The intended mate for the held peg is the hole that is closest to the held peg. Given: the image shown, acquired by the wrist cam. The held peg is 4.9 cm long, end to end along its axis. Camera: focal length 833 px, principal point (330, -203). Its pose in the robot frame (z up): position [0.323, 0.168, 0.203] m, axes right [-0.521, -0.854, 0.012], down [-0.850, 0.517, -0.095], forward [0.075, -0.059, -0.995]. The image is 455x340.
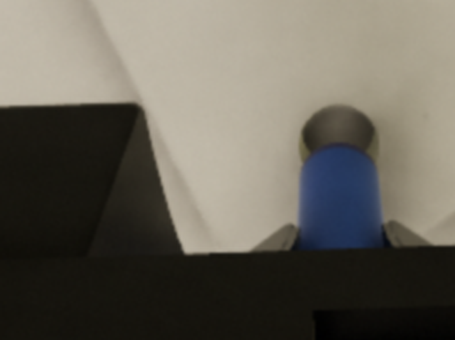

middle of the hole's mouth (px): (339, 145)
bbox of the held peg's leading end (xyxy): [299, 141, 378, 214]
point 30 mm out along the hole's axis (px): (342, 200)
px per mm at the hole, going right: 4.7
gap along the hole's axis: 9 mm
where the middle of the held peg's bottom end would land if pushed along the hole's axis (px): (338, 163)
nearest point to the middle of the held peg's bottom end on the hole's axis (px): (339, 160)
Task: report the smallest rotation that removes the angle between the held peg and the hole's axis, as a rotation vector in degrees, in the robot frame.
[7, 11, 0]
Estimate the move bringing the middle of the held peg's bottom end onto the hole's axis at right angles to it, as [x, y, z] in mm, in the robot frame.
[2.9, -2.0, 0.0]
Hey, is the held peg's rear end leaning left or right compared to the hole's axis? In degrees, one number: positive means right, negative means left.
-1
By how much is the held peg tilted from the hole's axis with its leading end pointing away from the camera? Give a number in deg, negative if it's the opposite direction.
-13
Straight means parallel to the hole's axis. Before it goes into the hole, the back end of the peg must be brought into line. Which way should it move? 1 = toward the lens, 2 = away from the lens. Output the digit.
1
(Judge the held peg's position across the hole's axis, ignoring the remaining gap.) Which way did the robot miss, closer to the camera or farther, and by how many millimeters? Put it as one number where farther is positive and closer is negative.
+4 mm
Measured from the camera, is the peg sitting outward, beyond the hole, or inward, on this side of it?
Outward
